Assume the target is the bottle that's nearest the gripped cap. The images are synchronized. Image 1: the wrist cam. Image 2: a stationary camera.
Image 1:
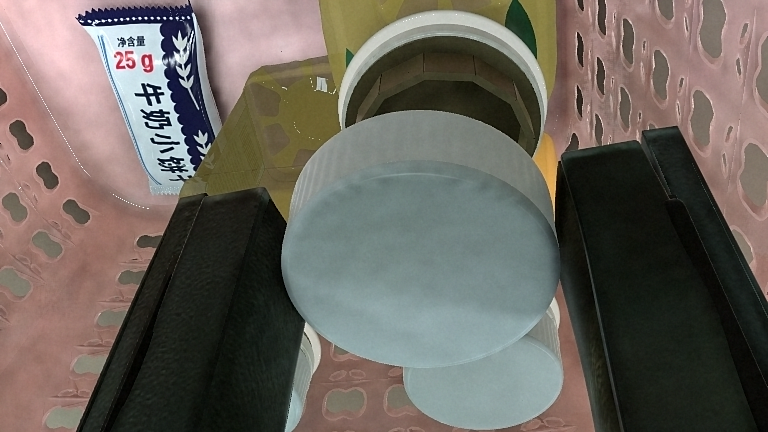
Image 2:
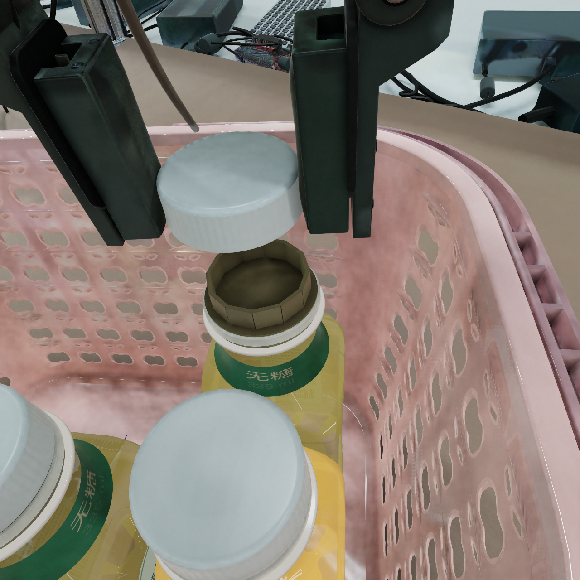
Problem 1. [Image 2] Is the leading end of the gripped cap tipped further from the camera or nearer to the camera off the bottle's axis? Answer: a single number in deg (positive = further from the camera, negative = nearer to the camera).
1.0
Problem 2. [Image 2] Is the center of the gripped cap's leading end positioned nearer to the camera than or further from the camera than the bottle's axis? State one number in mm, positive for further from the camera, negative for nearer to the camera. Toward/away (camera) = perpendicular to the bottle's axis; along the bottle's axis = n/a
3.8
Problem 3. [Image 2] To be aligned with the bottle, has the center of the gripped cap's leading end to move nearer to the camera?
yes
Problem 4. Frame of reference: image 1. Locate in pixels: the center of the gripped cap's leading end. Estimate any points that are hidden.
[419, 223]
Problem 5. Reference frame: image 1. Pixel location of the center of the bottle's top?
[442, 155]
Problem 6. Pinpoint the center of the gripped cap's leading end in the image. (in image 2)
[235, 205]
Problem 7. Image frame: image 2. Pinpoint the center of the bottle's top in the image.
[257, 271]
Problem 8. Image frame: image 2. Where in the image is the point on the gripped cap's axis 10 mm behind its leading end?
[229, 175]
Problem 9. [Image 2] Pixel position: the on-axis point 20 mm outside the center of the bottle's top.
[247, 221]
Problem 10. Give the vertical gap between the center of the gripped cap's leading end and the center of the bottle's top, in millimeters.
23.3 mm
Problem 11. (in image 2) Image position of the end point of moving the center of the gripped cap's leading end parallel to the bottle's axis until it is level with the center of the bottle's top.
[248, 265]
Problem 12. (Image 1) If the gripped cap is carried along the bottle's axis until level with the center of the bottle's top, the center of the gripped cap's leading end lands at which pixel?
[421, 144]
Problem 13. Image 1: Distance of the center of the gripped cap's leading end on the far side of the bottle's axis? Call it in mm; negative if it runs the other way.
-2.4
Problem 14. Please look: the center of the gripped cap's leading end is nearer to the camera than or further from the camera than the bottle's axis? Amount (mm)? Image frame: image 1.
nearer, 2.4 mm
